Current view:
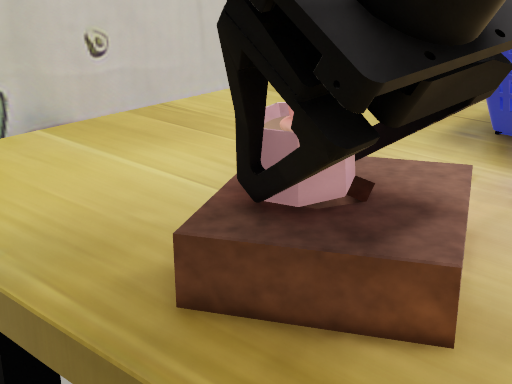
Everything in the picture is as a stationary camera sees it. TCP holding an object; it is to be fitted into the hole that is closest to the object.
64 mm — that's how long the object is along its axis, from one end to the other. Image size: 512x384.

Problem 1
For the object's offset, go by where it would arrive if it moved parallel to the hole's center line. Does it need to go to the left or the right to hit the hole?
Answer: right

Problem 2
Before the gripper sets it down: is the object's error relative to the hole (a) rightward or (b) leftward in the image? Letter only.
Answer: b

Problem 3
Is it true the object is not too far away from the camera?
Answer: Yes

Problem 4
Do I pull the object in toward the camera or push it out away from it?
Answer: Push it out away from the camera, 4.0 mm.

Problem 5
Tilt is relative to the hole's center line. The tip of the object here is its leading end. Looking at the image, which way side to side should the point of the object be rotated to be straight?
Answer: Left

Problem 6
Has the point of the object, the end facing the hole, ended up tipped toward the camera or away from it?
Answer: Away from it

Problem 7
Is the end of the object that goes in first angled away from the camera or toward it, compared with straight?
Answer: away

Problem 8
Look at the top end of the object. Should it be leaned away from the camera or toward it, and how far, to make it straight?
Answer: Away from the camera, 4 degrees
